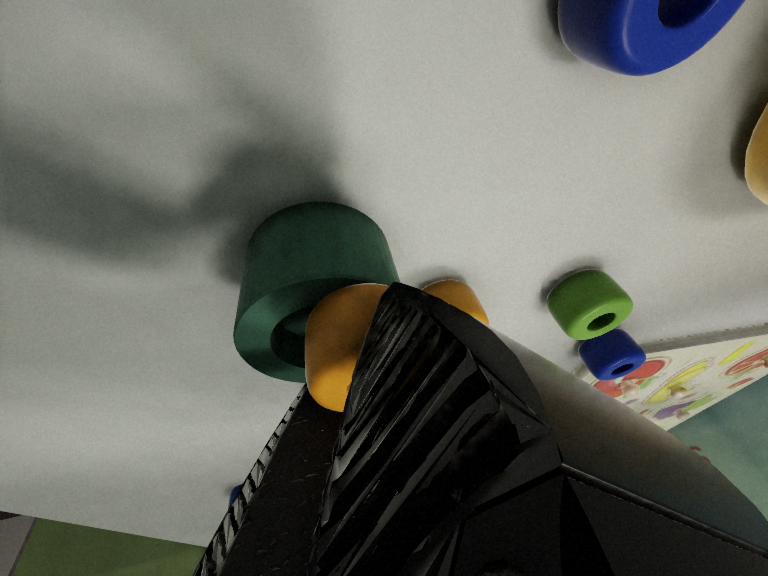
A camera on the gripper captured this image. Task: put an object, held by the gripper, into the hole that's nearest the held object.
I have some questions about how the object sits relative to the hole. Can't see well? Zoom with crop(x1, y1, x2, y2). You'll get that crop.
crop(180, 150, 500, 470)
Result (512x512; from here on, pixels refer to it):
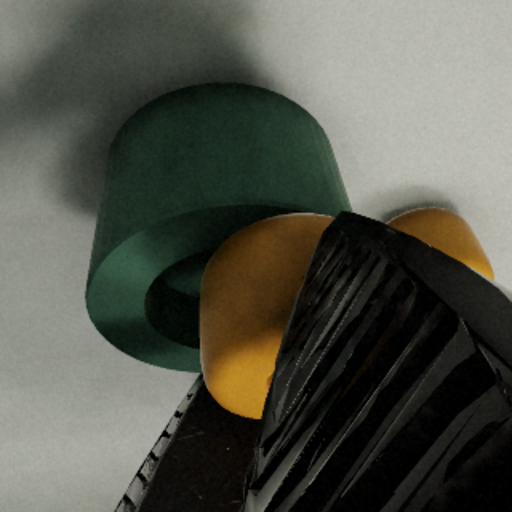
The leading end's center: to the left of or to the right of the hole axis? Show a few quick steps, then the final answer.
Leading end at (290, 268), hole at (237, 303)
Gap along the axis ≈ 0.2 mm
Pushed straight in, it lands at (290, 267)
Its miss has a component of 58.1 px right
Scale that way ≈ 6.27 px/mm
Offset = 58.1 / 6.27 = 9.3 mm
=> right
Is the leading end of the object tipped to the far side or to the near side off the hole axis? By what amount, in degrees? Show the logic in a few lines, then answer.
If it were straight, the object would be seen about 51° from end-on
It's seen about 52° from end-on
Its rear end leans 52 - 51 = 1° to the far side, so its leading end points to the near side
=> 1° to the near side
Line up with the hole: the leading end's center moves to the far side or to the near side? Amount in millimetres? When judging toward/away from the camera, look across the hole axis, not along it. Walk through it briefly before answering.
Leading end at (290, 268), hole at (237, 303)
Gap along the axis ≈ 0.2 mm
Pushed straight in, it lands at (290, 267)
Its miss has a component of 28.1 px to the near side
Scale that way ≈ 3.77 px/mm
Offset = 28.1 / 3.77 = 7.5 mm
=> 7.5 mm to the far side
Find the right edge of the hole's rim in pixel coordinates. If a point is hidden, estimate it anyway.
(323, 290)
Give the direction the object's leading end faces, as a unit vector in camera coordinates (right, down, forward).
[-0.18, -0.72, 0.67]
